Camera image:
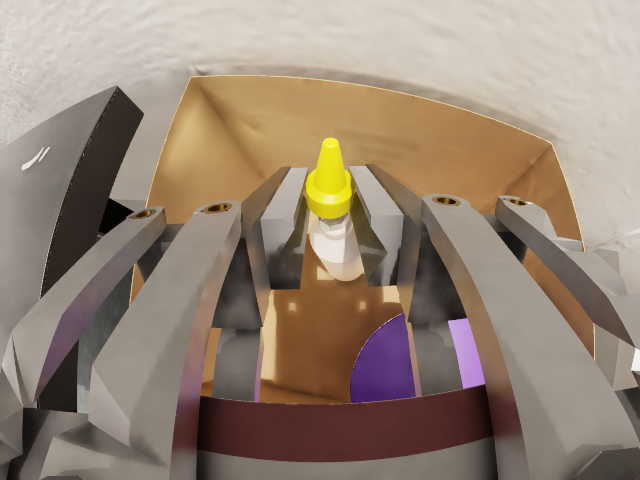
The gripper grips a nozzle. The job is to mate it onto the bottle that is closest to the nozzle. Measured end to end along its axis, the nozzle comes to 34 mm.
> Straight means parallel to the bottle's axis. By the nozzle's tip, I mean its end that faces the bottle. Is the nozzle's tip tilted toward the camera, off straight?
Yes.
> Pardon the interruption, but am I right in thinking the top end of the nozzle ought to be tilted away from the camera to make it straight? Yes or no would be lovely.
No
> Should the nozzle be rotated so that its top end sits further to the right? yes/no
no
